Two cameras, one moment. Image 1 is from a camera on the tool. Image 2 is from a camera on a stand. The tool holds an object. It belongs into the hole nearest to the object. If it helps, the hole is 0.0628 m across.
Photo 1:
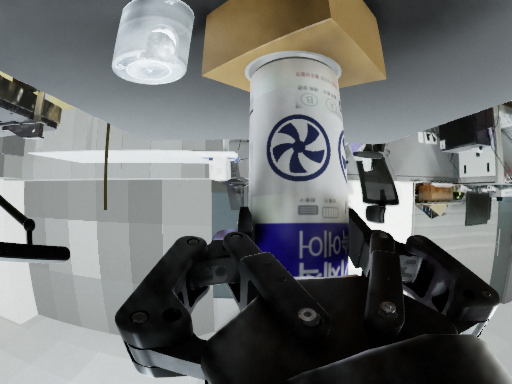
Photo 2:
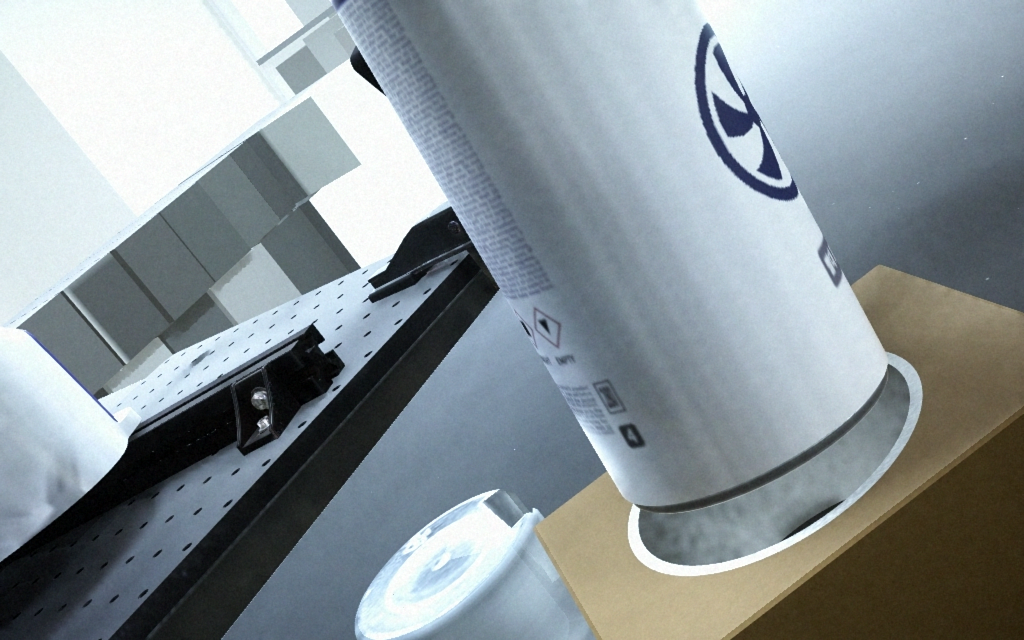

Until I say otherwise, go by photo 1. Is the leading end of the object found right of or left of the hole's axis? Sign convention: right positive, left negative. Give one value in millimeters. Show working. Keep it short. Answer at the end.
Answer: Leading end at [293, 80], hole at [293, 74]
Gap along the axis ≈ 5.6 mm
Pushed straight in, it lands at [293, 73]
Its miss has a component of 0.5 px right
Scale that way ≈ 1.42 px/mm
Offset = 0.5 / 1.42 = 0.4 mm
=> +0.4
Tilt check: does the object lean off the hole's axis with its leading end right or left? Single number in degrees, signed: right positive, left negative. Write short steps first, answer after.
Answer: Leading end at [293, 80]
50 mm back along its center line: [297, 148]
If it were straight, that would be at [295, 150]
The difference has a component of 1.6 px right
At about 1.55 px/mm, that's 1.6 / 1.55 = 1.0 mm
Its back end leans asin(1.0 / 50) = 1° that way, so its leading end points left
=> -1
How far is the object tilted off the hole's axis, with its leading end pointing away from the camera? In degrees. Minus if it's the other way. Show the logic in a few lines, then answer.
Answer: If it were straight, the object would be seen about 66° from end-on
It's seen about 58° from end-on
Its back end leans 66 - 58 = 8° closer to the camera, so its leading end points farther from the camera
=> +8
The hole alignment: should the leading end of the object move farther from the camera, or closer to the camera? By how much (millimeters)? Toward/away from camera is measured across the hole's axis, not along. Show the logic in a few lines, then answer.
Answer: Photo 1: leading end at [293, 80], hole at [293, 74]
Photo 2: leading end at [755, 431], hole at [767, 455]
Let g be the gap along the axis, d the offset away from photo 1's camera, and s the offset to the right in photo 1
s ≈ 0.3 mm
In photo 1 it looks 4.6 mm out along the axis: 0.91 g + 0.42 d = 4.6
In photo 2 it looks 5.3 mm out along the axis: 0.89 g - 0.41 d - 0.21 s = 5.3
Solving: g = 5.5 mm, d = -1.1 mm
=> farther, 1.1 mm
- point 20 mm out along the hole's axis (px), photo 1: [294, 100]
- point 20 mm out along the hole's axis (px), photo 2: [716, 381]
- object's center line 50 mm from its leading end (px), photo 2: [636, 220]
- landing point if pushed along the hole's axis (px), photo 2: [769, 451]
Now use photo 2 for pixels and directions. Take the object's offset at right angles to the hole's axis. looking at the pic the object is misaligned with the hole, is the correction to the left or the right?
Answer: to the left
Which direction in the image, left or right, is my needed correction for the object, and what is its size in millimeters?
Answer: Left, 0.8 mm
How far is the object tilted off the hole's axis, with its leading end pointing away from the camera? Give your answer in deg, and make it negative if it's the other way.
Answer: -7
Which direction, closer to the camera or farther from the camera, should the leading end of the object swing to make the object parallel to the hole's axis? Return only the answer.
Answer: farther
